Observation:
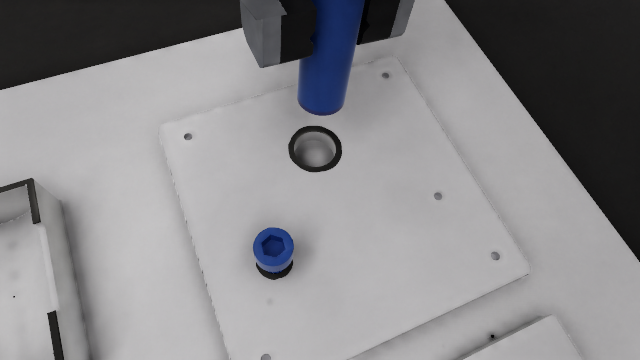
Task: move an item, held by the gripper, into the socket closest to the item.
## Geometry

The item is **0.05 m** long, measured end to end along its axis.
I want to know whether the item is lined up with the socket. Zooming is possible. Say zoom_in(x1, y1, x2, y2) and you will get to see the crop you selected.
zoom_in(180, 0, 420, 240)
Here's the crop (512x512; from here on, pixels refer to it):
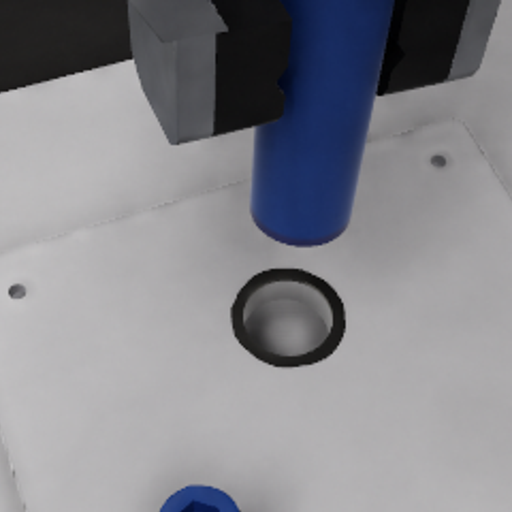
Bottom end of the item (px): (300, 210)
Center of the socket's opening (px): (288, 316)
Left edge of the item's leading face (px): (249, 203)
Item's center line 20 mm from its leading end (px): (313, 111)
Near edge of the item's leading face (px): (296, 249)
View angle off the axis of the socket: 30.3 degrees

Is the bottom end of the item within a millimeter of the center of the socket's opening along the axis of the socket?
No
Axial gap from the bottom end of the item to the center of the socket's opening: 33 mm
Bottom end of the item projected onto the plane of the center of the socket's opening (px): (288, 315)

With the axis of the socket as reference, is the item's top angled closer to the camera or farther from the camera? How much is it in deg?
6.4 degrees farther

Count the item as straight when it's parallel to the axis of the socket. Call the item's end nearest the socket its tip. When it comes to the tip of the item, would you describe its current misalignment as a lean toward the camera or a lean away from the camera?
Toward

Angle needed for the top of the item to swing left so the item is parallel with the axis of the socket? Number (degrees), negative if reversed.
+0.6
